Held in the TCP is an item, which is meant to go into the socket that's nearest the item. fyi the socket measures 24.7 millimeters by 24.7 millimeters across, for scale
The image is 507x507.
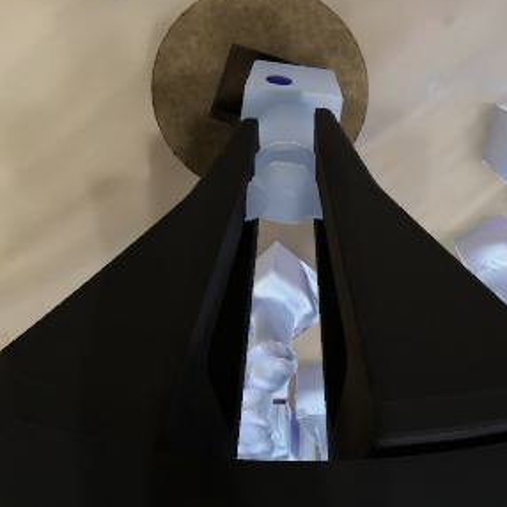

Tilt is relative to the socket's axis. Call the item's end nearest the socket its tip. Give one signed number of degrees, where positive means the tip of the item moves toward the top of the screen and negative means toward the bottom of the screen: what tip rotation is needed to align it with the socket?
-4

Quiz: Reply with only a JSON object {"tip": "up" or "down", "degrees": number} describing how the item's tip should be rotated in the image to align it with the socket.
{"tip": "down", "degrees": 4}

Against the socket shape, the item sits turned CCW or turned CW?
CCW

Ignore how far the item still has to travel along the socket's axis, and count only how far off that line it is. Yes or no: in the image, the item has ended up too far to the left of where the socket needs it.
No

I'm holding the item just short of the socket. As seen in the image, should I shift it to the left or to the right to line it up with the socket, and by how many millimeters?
To the left, 9.4 mm

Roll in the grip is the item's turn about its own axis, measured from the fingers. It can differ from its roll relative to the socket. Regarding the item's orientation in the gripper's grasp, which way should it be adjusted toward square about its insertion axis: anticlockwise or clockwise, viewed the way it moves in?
Anticlockwise

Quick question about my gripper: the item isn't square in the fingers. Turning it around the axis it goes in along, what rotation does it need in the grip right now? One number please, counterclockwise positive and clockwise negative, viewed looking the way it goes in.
8°

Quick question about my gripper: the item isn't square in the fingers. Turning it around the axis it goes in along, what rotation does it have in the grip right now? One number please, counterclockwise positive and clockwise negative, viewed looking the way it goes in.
-8°

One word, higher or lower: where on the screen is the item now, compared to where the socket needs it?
lower
